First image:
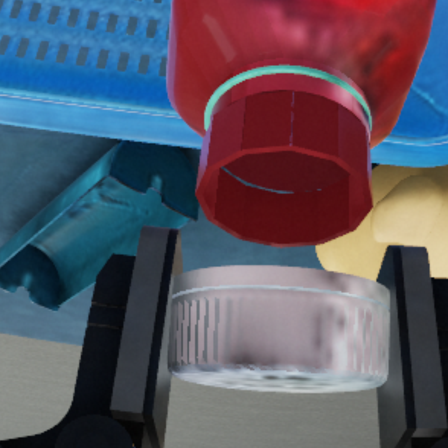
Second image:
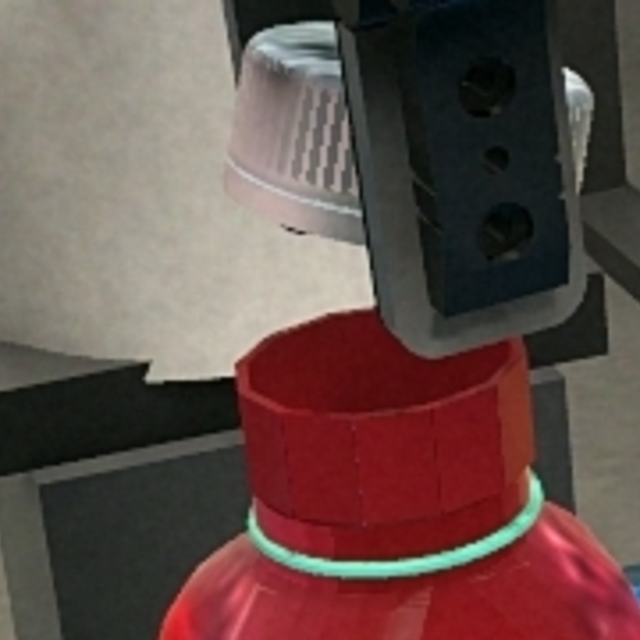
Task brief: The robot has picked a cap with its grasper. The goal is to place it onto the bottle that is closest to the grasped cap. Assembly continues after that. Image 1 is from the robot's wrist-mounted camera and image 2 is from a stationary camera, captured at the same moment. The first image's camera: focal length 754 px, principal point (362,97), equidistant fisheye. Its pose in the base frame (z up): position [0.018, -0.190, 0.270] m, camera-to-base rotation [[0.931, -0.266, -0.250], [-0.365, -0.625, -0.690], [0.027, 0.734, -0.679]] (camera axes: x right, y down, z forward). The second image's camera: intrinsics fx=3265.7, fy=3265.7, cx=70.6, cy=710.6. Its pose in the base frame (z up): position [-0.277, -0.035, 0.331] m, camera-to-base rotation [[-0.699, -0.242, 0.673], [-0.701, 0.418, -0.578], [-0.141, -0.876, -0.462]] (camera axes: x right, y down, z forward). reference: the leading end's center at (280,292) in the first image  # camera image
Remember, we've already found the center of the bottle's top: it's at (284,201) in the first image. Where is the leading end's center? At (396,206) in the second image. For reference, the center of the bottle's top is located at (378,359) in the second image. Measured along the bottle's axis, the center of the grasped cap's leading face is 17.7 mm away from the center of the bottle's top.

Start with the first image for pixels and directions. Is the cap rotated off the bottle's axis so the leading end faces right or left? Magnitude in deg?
0°
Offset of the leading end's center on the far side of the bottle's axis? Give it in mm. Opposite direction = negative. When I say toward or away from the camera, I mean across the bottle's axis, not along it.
4.1
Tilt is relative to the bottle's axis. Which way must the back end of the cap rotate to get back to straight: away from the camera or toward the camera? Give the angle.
Toward the camera, 16°
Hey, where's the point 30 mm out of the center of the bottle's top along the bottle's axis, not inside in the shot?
(279,344)
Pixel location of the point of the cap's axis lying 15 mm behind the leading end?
(277,373)
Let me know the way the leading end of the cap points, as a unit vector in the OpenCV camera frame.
[0.01, -0.89, 0.46]
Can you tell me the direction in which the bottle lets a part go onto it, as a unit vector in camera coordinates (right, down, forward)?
[-0.03, -0.73, 0.68]
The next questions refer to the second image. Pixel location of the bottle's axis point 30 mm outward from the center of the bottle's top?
(352,110)
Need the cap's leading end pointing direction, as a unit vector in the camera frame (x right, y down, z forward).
[-0.12, 0.91, 0.40]
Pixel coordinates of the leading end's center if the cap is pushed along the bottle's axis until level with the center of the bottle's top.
(411,350)
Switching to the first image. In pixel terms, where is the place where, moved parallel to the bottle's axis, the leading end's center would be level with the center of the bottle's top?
(283,213)
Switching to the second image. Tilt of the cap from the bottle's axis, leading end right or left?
left
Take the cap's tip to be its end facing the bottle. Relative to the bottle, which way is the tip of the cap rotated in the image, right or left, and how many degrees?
Left, 15 degrees
